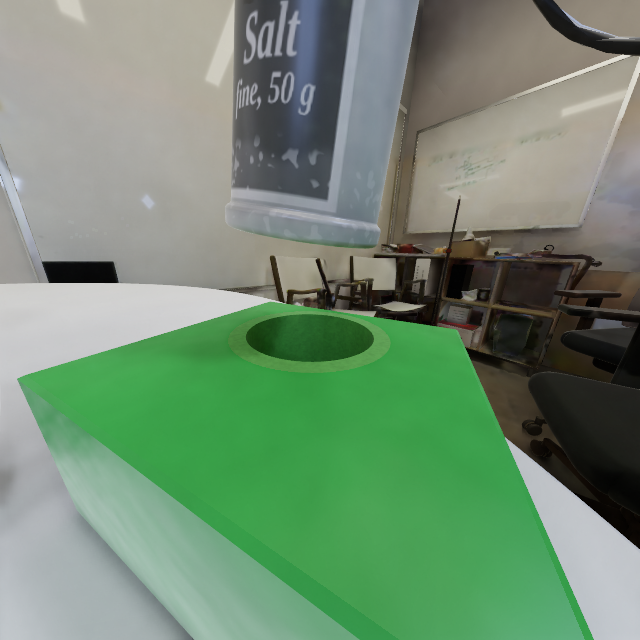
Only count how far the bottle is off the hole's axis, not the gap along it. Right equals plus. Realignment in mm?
2.7 mm

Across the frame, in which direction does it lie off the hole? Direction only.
left

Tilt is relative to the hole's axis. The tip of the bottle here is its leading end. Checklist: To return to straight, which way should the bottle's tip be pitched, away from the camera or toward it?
The tip should be pitched 8° toward the camera.

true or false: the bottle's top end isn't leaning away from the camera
true

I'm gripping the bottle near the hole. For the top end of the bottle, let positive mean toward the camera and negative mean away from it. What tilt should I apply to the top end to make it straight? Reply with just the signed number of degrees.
-8

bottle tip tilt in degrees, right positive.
-6

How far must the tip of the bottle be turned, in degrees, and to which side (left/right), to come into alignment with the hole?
6 degrees, right

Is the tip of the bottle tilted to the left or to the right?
The tip is tilted to the left.

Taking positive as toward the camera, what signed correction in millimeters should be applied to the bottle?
-3.2 mm
